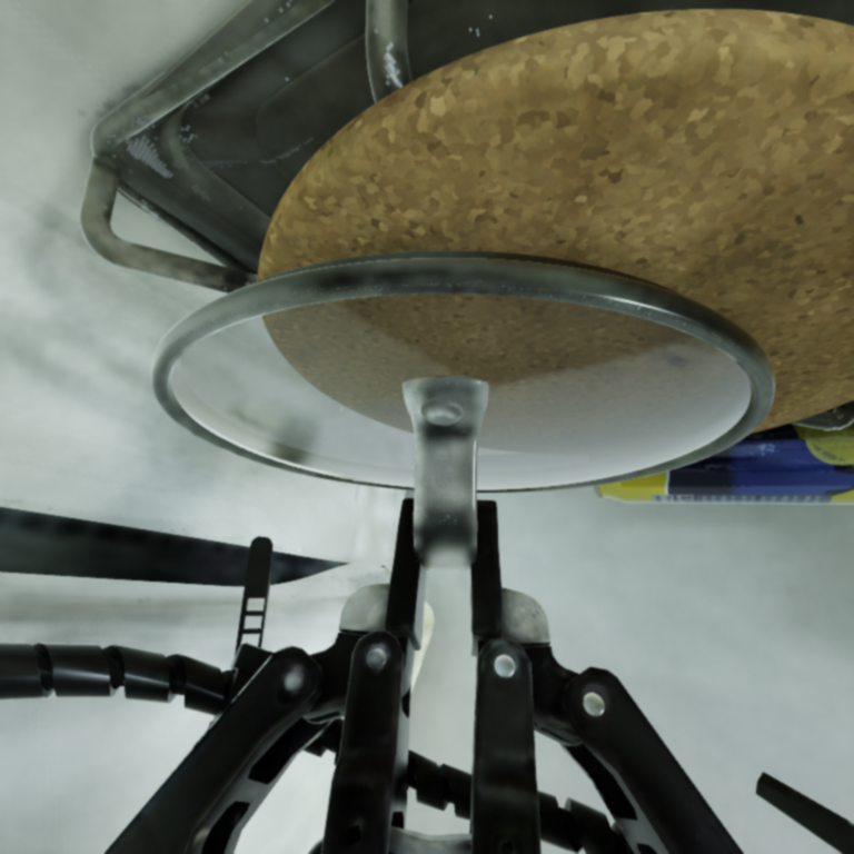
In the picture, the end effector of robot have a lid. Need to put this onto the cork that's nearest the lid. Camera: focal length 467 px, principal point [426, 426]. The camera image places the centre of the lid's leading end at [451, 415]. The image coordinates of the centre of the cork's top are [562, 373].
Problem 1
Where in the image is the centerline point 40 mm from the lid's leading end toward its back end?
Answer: [447, 542]
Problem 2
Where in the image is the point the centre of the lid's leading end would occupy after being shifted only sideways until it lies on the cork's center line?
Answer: [562, 411]
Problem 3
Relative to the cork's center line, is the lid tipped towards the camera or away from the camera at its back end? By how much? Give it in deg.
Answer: Away, 1 degree
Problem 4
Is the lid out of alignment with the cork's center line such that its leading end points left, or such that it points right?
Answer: Left
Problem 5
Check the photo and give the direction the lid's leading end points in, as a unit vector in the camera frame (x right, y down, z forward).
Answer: [0.04, -0.95, 0.32]
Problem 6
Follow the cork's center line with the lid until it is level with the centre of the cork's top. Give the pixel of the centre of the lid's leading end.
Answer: [454, 379]
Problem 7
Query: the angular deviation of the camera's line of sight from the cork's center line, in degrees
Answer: 64 degrees
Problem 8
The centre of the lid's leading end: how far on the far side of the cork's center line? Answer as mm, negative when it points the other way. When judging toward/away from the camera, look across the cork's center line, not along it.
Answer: +7
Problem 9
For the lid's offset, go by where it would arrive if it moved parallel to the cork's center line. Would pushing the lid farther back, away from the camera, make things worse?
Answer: Yes
